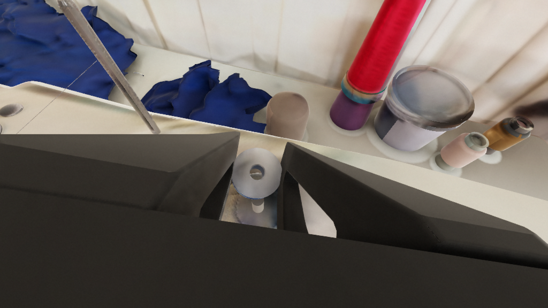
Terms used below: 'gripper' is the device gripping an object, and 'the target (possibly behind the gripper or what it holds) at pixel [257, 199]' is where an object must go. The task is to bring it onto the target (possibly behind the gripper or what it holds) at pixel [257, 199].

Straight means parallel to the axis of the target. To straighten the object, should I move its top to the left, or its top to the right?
Top to the left

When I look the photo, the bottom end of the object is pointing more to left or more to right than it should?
left

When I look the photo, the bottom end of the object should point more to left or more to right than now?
right

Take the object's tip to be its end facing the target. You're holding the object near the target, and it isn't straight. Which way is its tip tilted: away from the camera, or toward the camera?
away

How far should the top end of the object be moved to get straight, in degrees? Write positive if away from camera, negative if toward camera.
+16°

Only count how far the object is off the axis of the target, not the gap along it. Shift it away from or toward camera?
Toward

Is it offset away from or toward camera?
Away
